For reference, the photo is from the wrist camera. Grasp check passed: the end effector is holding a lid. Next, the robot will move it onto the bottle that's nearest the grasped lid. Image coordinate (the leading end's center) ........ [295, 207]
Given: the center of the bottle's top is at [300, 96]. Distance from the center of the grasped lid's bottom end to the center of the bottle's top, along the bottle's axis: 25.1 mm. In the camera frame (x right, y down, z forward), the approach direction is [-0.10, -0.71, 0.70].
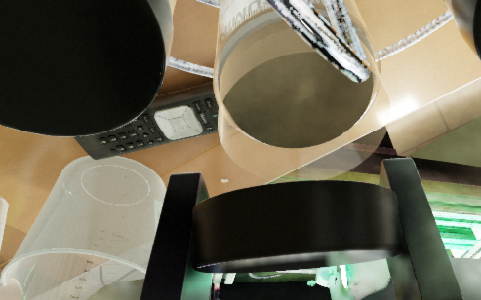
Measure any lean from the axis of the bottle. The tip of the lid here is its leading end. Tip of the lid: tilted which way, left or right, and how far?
3° to the right
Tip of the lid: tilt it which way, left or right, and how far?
3° to the left
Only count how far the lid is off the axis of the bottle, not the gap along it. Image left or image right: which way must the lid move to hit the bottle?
Image right
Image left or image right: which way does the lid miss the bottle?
Image left
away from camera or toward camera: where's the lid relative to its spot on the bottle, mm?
away from camera, 12 mm
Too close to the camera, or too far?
Too far.
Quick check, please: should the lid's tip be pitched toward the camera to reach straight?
No
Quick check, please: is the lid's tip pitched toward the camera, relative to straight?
Yes
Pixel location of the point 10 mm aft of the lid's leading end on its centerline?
[298, 252]
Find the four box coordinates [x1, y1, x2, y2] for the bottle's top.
[224, 28, 372, 148]
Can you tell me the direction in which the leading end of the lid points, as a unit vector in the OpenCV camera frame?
[-0.08, -0.94, 0.34]
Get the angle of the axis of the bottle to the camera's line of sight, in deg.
38°
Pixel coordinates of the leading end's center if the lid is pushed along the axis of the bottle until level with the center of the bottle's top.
[286, 132]
